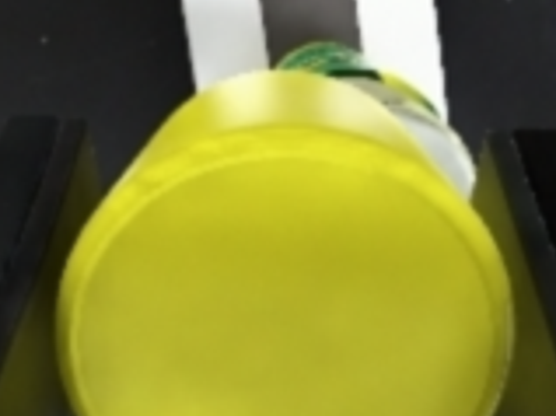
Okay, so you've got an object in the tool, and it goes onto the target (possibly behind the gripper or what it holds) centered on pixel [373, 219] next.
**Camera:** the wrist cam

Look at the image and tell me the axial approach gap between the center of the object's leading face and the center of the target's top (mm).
8.1 mm
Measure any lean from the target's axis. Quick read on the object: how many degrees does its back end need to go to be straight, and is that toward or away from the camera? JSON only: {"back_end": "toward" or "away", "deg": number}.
{"back_end": "toward", "deg": 2}
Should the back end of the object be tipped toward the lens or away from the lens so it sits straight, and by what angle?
Toward the lens, 2°
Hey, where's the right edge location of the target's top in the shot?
(481, 196)
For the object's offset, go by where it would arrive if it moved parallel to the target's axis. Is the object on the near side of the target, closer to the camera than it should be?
Yes
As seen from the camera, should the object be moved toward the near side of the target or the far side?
far
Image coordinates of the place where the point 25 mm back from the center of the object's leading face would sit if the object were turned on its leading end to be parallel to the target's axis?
(280, 327)
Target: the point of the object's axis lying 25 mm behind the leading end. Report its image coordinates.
(284, 336)
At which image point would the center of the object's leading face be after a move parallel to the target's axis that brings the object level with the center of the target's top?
(282, 201)
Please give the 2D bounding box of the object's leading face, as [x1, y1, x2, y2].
[131, 69, 433, 357]
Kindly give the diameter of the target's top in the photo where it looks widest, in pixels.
222 px
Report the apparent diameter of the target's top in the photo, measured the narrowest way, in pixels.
208 px
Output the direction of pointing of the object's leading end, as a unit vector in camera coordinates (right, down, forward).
[-0.04, -0.26, 0.97]
